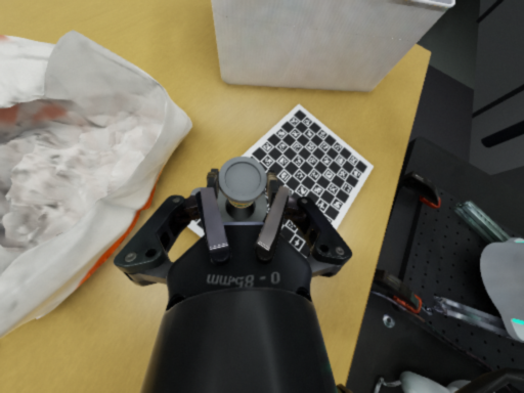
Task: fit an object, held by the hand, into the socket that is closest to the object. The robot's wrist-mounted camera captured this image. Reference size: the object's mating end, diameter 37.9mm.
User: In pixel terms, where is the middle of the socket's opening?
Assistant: (240,205)

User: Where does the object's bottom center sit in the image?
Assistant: (241,194)

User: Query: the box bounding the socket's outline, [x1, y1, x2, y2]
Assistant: [225, 190, 255, 220]

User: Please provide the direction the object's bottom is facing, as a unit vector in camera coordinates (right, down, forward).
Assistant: [-0.14, 0.30, 0.94]

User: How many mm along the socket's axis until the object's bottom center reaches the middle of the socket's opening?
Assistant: Can't tell exactly from nearly end-on: roughly 0 to 21 mm. A look from the side would settle it.

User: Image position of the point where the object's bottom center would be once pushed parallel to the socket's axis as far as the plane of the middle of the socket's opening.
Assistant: (241,195)

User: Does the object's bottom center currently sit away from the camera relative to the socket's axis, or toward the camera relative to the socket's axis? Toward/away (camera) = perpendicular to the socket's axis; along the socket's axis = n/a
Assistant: away

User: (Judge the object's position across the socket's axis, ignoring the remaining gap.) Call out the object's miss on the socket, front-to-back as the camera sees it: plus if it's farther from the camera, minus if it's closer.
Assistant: +13.1 mm
